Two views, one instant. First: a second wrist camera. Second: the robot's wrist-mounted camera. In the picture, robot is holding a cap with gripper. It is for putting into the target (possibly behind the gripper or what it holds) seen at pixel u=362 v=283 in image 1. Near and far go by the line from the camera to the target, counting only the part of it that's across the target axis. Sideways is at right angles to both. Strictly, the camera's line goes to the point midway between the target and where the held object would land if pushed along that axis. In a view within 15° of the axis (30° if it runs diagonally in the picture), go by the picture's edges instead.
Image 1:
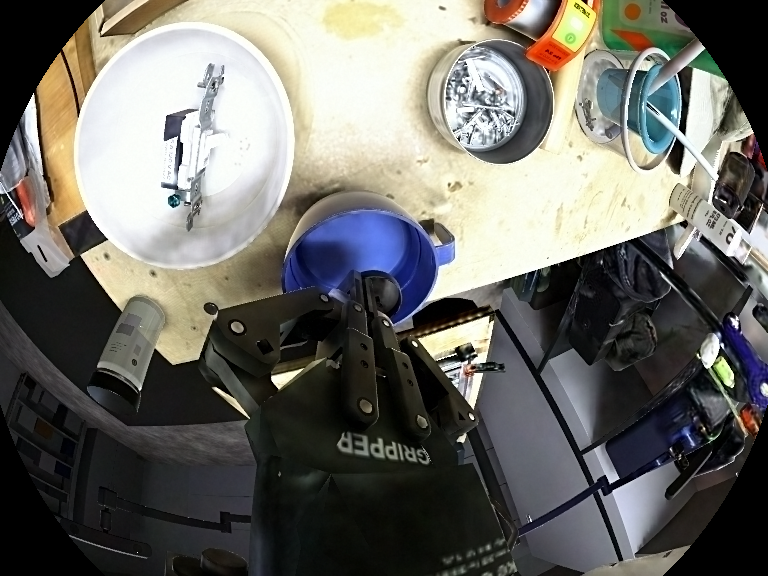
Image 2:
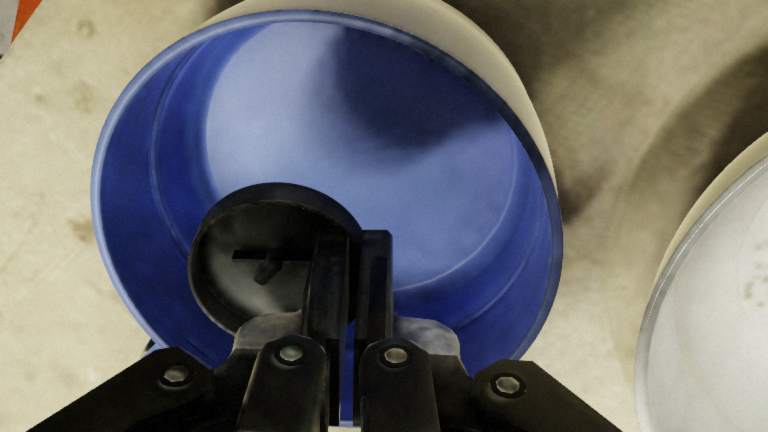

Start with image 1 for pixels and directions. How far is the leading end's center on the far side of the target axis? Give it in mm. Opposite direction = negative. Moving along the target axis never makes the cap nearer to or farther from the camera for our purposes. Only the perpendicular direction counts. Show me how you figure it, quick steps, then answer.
Image 1: leading end at (371, 294), target at (362, 283)
Image 2: leading end at (282, 256), target at (318, 246)
Let g be the gap along the axis, d the offset away from image 1's camera, and s the offset to the right in image 1
s ≈ 4.0 mm
In image 1 it looks 8.2 mm out along the axis: 0.65 g + 0.76 d - 0.01 s = 8.2
In image 2 it looks 5.1 mm out along the axis: 0.56 g - 0.31 d + 0.77 s = 5.1
Solving: g = 6.5 mm, d = 5.3 mm
=> 5.3
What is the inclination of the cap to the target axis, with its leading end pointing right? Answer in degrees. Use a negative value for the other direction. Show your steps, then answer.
Leading end at (371, 294)
10 mm back along its center line: (373, 303)
If it were straight, that would be at (374, 304)
The difference has a component of 1.1 px left
At about 1.57 px/mm, that's 1.1 / 1.57 = 0.7 mm
Its tail end leans asin(0.7 / 10) = 4° that way, so its leading end points right
=> 4
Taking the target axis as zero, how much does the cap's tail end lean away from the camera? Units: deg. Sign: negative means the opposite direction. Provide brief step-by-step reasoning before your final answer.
If it were straight, the cap would be seen about 43° from end-on
It's seen about 36° from end-on
Its tail end leans 43 - 36 = 7° towards the camera, so its leading end points away from the camera
=> -7
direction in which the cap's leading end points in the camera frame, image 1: [-0.12, -0.56, 0.82]
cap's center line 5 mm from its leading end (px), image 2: (280, 270)
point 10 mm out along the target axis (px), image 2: (308, 270)
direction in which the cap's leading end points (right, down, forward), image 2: [0.01, -0.52, 0.85]
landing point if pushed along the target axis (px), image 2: (289, 241)
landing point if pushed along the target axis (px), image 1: (370, 288)
